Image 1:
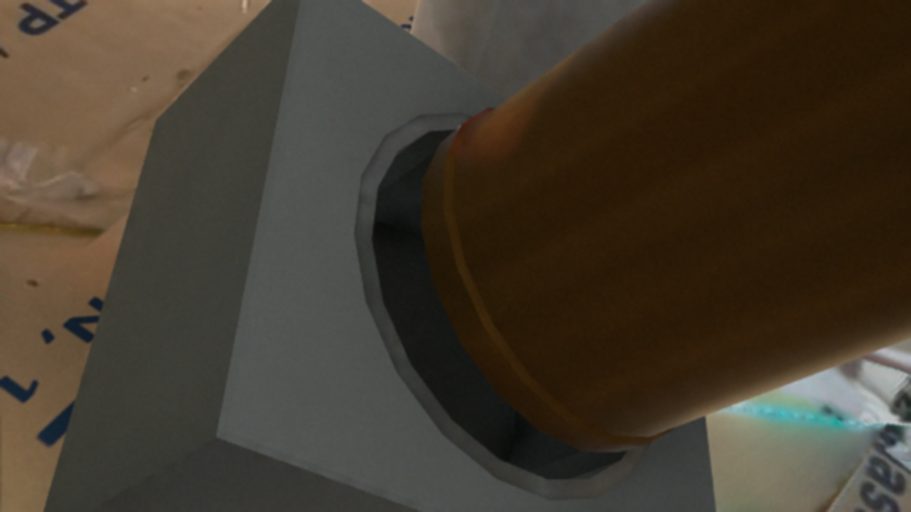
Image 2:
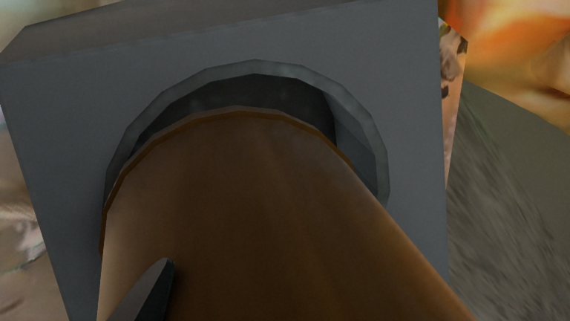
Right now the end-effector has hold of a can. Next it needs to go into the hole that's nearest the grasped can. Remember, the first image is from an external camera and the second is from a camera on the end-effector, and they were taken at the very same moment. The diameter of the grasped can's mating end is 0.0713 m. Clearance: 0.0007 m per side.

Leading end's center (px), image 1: (552, 281)
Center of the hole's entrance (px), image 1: (524, 294)
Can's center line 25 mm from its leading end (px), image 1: (654, 227)
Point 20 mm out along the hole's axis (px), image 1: (603, 250)
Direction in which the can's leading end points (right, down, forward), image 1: [-0.68, 0.41, 0.61]
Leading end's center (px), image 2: (235, 226)
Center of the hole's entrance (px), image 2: (253, 202)
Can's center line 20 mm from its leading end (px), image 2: (246, 262)
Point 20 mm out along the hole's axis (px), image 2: (267, 235)
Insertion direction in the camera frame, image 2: [-0.23, -0.35, 0.91]
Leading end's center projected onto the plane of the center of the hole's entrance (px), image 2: (234, 224)
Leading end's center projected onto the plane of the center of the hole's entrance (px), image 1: (547, 284)
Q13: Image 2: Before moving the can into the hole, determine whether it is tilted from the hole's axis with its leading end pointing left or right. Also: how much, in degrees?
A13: 1 degree right
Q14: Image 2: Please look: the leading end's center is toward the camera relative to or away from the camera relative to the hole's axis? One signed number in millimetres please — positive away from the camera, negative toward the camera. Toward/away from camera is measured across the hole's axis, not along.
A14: 3.9
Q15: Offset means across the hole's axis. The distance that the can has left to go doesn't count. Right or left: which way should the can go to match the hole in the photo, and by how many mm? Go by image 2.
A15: Right, 7.0 mm
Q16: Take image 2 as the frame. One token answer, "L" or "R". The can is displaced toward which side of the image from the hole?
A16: L
